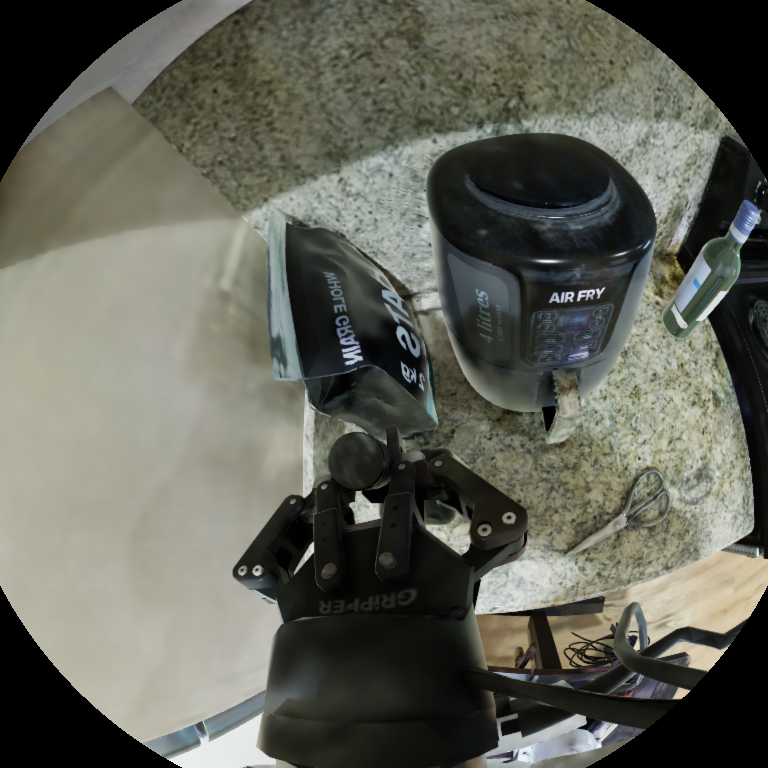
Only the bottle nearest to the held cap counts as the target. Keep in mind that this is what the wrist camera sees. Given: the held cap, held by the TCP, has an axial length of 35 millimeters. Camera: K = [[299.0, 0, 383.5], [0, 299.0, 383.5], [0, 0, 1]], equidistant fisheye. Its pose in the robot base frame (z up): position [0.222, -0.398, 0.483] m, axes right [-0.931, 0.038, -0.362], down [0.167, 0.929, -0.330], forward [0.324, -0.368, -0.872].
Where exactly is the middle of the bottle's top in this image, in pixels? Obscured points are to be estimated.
(377, 485)
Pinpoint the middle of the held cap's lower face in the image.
(371, 464)
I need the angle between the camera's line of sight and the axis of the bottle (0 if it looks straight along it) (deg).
22 degrees
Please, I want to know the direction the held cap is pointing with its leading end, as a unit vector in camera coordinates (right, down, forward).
[0.19, 0.31, 0.93]
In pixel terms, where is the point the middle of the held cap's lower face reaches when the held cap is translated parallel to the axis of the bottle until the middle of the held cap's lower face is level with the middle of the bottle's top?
(381, 466)
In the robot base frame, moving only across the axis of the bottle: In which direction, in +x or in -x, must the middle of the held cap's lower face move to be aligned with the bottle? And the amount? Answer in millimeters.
+x, 3.1 mm
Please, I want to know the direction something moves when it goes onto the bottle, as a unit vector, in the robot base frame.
[0.00, 0.00, -1.00]
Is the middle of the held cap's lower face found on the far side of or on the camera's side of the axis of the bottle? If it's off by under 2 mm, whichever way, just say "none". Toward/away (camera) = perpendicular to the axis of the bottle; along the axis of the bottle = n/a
none
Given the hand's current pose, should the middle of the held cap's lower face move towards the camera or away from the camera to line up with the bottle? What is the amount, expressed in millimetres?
away, 0.7 mm
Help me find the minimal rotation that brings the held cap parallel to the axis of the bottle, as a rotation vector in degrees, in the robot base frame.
[3, 10, 0]
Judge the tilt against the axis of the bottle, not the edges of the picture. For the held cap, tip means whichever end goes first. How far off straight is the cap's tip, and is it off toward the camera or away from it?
10°, away from the camera
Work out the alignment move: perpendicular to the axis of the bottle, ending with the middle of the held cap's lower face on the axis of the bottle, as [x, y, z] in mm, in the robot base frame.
[3.1, 12.8, 0.0]
